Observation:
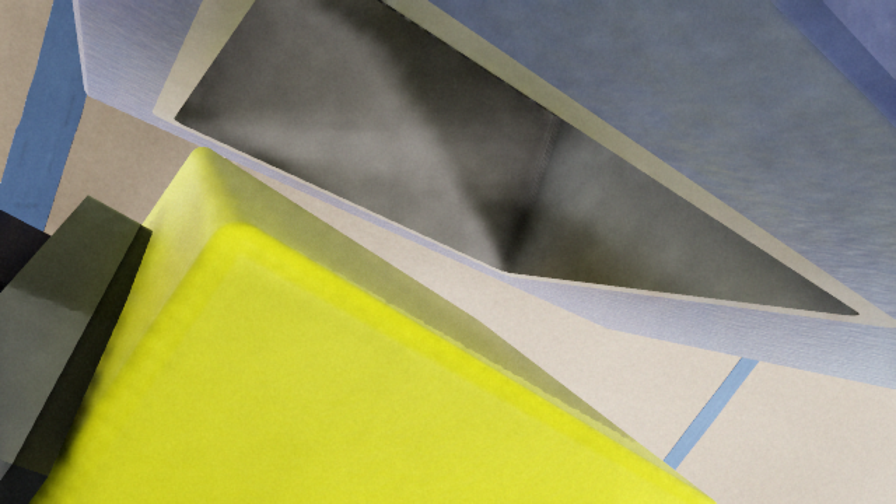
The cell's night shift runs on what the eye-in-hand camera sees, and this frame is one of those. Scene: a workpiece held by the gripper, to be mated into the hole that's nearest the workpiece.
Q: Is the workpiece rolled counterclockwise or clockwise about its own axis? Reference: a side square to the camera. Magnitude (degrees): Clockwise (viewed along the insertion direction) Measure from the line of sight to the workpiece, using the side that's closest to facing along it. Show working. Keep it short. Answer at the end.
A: Across its leading end, its midline runs from [208, 162] to [570, 389]
Square to the camera, that would run from [227, 165] to [616, 426]
So it's rolled about 28° clockwise
Answer: clockwise, 28°
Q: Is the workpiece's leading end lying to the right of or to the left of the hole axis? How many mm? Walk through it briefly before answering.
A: Leading end at [421, 295], hole at [459, 201]
Gap along the axis ≈ 10.8 mm
Pushed straight in, it lands at [455, 201]
Its miss has a component of 3.6 px left
Scale that way ≈ 9.33 px/mm
Offset = 3.6 / 9.33 = 0.4 mm
Answer: left, 0.4 mm
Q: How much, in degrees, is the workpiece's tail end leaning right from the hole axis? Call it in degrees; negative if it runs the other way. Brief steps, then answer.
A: Leading end at [421, 295]
20 mm back along its center line: [314, 455]
If it were straight, that would be at [352, 483]
The difference has a component of 46.8 px left
At about 9.8 px/mm, that's 46.8 / 9.8 = 4.8 mm
Its tail end leans asin(4.8 / 20) = 14° that way, so its leading end points right
Answer: -14
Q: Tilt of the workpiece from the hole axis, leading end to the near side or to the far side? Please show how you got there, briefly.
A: If it were straight, the workpiece would be seen about 86° from end-on
It's seen about 93° from end-on
Its tail end leans 93 - 86 = 7° to the far side, so its leading end points to the near side
Answer: near side
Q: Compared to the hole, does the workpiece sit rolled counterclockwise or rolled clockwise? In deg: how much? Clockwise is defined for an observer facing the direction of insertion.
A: 0°
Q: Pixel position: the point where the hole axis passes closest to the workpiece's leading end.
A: [424, 296]
